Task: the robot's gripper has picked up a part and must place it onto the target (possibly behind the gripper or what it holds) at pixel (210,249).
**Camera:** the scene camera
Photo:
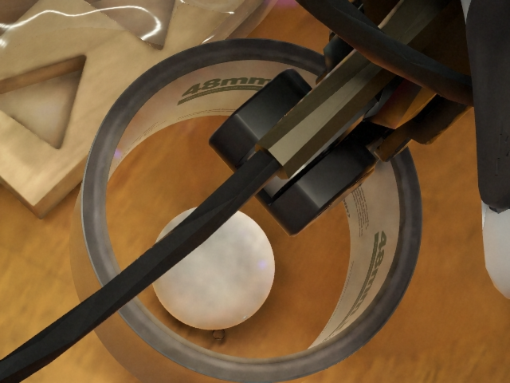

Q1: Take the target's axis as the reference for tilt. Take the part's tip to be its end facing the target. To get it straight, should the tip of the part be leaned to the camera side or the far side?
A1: Lean it 5° to the camera side.

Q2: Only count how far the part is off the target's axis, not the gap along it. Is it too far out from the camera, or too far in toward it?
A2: Too far in toward the camera, 5.7 mm.

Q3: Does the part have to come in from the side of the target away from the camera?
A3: No

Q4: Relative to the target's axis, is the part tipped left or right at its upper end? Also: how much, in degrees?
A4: Right, 10°

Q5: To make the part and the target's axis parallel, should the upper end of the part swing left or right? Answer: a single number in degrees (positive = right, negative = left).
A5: -10

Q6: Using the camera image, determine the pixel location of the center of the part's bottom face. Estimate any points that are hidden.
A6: (220, 245)

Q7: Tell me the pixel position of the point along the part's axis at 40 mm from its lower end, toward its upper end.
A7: (245, 211)

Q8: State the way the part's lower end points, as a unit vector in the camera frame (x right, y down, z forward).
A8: [-0.19, 0.26, 0.95]

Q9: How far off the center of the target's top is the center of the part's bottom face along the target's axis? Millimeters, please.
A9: 21.5 mm

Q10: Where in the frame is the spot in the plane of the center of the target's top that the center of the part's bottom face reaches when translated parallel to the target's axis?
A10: (221, 266)

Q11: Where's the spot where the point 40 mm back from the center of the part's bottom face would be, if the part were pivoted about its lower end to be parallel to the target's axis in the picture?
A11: (217, 200)
